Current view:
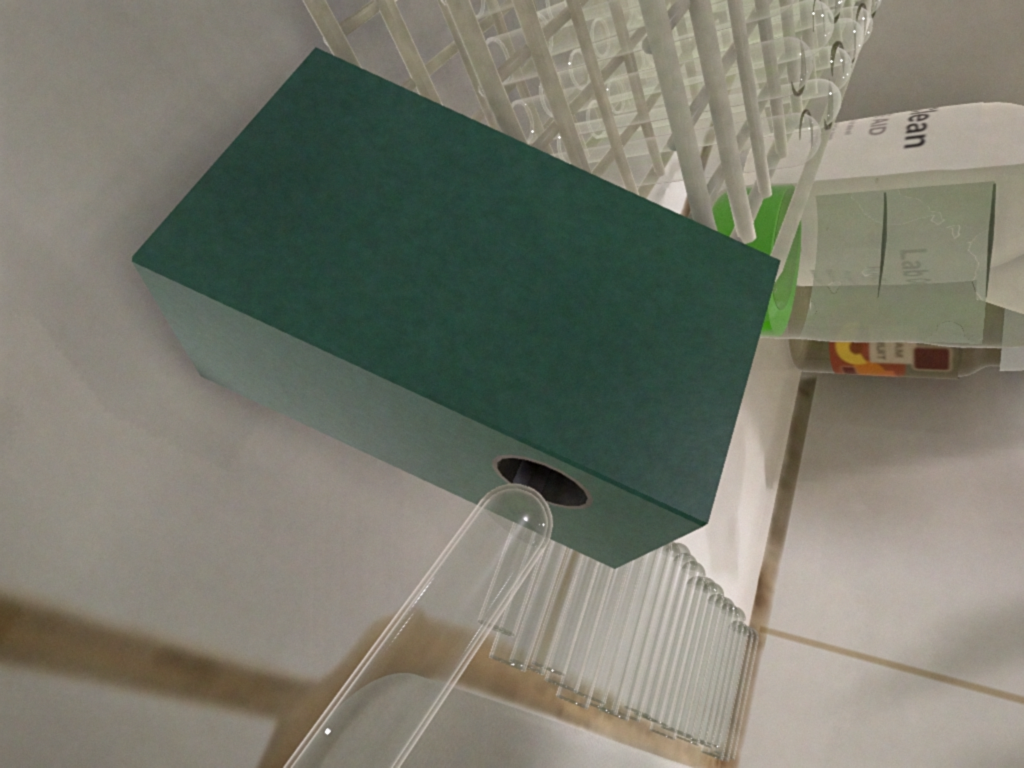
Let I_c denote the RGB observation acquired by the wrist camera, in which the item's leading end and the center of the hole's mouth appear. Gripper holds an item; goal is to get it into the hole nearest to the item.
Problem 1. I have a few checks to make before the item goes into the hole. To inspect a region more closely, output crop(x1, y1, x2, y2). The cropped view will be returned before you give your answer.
crop(250, 338, 680, 768)
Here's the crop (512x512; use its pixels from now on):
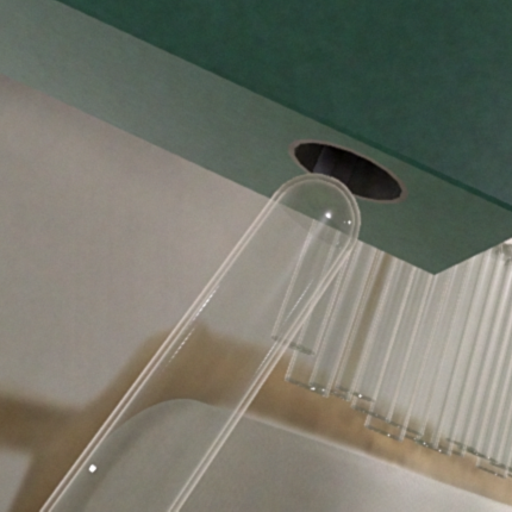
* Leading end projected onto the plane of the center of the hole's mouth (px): (340, 180)
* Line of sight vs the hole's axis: 70.6°
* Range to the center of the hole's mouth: 9.5 cm
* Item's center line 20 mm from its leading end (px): (241, 323)
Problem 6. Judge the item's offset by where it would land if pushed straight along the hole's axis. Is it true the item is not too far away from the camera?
No
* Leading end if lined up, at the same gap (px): (345, 176)
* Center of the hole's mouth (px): (347, 172)
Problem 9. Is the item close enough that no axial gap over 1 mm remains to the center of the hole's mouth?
Yes
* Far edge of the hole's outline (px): (340, 189)
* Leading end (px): (339, 184)
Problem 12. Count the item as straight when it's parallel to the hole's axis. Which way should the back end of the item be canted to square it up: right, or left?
It should be canted right.
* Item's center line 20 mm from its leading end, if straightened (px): (273, 342)
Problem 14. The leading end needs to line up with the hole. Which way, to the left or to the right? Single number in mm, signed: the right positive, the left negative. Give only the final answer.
0
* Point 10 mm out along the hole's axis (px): (315, 249)
